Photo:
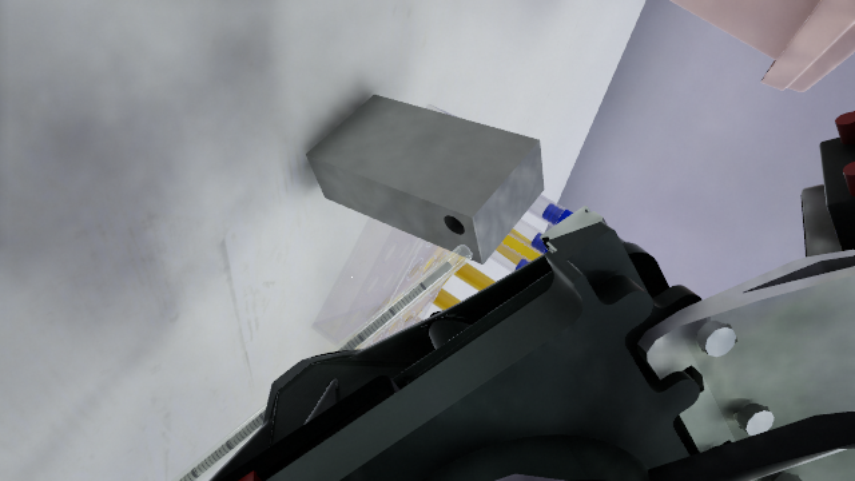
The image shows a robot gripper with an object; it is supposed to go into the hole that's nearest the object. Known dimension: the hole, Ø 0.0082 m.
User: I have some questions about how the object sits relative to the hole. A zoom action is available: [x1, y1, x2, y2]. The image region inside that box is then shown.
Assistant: [390, 180, 550, 340]
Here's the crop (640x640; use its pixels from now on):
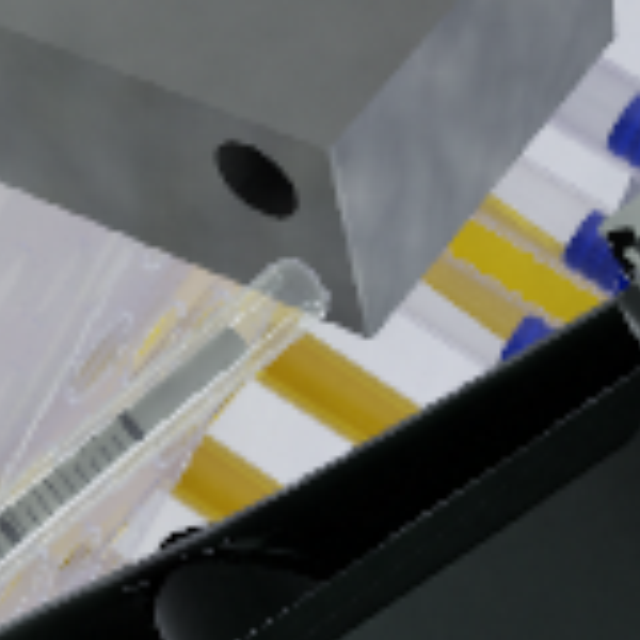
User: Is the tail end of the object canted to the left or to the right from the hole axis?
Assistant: left
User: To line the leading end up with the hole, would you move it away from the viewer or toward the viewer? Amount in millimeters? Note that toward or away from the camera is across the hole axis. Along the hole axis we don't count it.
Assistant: toward, 1 mm
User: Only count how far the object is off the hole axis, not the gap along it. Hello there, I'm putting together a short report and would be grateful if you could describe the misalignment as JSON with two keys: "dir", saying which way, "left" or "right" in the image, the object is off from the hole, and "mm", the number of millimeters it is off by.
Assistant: {"dir": "right", "mm": 9}
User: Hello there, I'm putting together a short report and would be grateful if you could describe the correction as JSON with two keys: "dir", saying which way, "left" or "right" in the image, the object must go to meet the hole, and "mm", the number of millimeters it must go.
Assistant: {"dir": "left", "mm": 9}
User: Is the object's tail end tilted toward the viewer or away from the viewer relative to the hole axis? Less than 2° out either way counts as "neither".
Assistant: away
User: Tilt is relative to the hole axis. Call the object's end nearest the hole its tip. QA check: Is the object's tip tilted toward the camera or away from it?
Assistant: The tip is tilted 19° toward the camera.
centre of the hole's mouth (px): [256, 180]
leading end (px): [314, 277]
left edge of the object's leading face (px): [292, 250]
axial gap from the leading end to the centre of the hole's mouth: 3 mm
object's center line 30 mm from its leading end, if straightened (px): [93, 541]
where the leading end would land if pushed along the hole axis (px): [333, 254]
